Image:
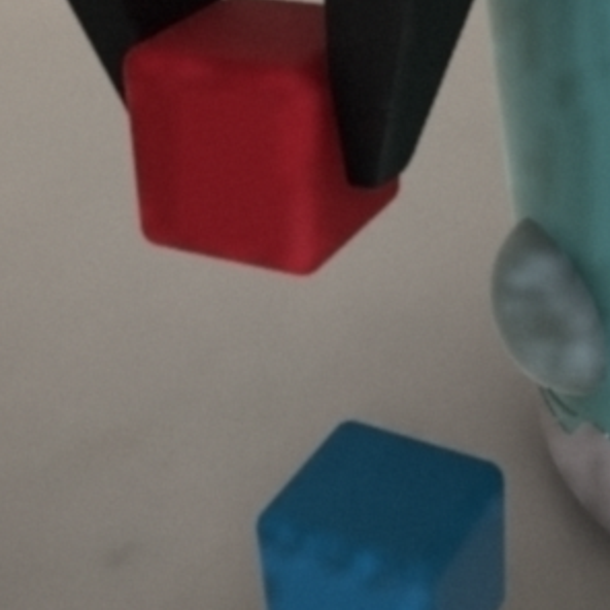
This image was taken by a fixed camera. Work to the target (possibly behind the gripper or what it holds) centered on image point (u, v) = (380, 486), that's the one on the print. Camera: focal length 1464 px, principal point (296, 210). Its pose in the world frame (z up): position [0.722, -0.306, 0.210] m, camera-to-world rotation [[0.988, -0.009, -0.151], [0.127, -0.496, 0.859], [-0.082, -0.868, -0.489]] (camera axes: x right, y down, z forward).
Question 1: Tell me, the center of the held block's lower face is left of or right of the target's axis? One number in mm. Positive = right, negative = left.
-10.8
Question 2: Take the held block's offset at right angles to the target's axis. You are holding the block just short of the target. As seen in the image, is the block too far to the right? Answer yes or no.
No
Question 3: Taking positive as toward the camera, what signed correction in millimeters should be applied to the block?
+8.3 mm
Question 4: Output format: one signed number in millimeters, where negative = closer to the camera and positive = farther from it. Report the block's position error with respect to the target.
8.3
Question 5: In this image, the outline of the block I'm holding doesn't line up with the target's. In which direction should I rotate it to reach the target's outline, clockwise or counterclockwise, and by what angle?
Clockwise, 3°.
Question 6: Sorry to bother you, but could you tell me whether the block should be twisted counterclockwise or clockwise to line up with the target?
Clockwise
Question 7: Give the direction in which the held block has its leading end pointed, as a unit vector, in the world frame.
[-0.03, -0.07, -1.00]
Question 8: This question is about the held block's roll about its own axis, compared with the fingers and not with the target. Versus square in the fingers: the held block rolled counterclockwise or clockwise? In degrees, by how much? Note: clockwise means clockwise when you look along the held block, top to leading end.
0°
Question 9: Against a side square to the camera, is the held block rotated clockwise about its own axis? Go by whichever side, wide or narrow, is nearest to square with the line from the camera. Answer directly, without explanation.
yes
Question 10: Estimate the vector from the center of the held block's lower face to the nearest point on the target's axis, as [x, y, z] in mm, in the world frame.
[12.0, -6.5, 0.0]
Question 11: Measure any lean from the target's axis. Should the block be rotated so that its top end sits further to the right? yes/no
no
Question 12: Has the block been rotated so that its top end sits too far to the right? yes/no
yes
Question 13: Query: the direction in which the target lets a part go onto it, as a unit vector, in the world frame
[0.00, 0.00, -1.00]
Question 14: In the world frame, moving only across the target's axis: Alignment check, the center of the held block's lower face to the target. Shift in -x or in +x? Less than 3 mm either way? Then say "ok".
+x
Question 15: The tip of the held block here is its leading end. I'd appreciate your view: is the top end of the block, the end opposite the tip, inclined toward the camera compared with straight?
No
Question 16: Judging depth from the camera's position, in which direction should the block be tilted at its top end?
Toward the camera's position
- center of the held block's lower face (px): (274, 224)
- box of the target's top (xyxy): [251, 411, 505, 575]
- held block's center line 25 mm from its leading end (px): (262, 36)
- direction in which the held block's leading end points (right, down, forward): [0.05, 0.90, 0.43]
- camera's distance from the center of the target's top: 20.0 cm
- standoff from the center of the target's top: 37.1 mm
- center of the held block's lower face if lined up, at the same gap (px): (363, 250)
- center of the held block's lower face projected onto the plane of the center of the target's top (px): (298, 454)
